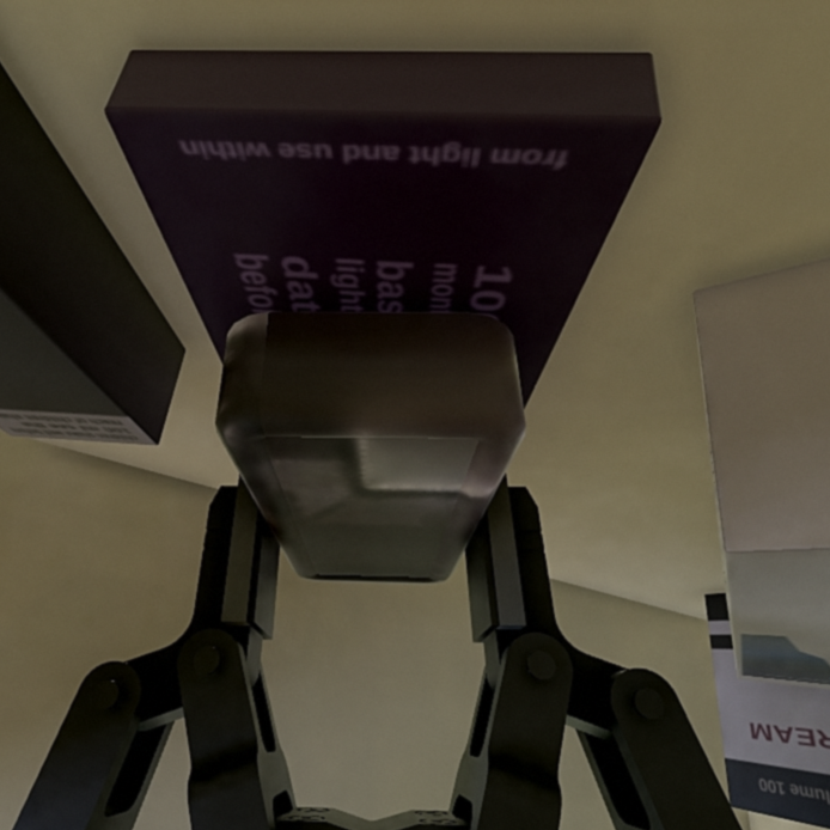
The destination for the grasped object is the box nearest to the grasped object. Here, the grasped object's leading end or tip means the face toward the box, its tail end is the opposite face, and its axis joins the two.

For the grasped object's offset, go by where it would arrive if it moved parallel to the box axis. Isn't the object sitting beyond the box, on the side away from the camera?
Yes
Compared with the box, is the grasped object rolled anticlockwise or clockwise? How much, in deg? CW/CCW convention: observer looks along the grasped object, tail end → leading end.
Clockwise, 1°
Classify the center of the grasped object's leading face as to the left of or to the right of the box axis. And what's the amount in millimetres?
Right, 1 mm
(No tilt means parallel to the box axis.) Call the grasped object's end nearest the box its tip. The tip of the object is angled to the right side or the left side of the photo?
It is angled to the left side.
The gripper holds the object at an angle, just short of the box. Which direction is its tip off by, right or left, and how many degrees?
Left, 5 degrees
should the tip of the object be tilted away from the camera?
no
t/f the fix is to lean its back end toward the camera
false
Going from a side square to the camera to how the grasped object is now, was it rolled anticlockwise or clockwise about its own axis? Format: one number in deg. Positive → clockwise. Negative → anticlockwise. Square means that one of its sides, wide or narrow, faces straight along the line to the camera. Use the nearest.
0
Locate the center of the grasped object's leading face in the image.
x=372, y=449
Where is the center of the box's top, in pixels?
x=373, y=415
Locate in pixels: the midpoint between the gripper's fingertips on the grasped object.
x=371, y=493
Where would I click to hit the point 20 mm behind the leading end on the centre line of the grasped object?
x=370, y=531
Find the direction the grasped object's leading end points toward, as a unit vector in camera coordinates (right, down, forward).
[0.03, -0.91, 0.42]
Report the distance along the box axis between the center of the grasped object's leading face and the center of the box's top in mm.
6 mm
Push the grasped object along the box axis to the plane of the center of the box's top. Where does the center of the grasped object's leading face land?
x=374, y=428
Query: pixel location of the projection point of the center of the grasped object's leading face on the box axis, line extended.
x=371, y=437
